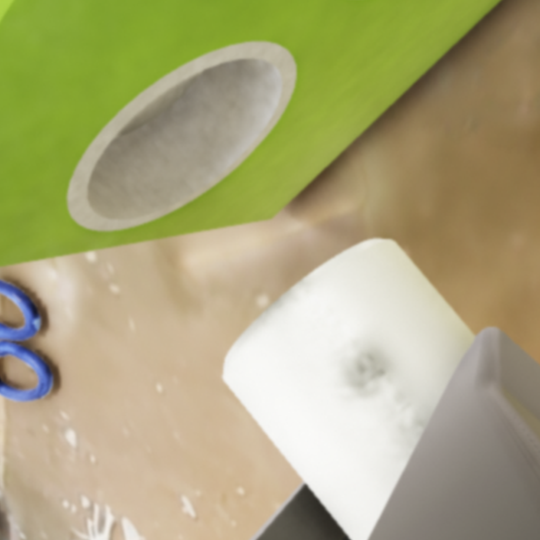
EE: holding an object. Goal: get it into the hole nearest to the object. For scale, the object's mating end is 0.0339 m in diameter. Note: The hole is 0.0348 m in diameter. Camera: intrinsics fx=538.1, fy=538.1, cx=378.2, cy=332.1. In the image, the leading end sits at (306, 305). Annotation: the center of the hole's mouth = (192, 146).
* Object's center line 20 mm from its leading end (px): (387, 403)
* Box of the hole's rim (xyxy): [87, 58, 282, 219]
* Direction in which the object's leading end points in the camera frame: [-0.64, -0.77, 0.07]
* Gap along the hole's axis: 30 mm
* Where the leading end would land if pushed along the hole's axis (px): (184, 153)
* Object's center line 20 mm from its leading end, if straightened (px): (385, 402)
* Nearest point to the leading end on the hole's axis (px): (315, 298)
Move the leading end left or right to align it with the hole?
Right
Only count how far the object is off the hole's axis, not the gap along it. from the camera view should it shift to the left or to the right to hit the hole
to the right
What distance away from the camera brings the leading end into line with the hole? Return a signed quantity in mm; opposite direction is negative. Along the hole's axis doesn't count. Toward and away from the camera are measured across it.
0
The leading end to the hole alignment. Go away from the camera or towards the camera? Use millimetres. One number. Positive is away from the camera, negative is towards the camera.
0
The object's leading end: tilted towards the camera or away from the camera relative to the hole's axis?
Away
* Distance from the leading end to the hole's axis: 2 mm
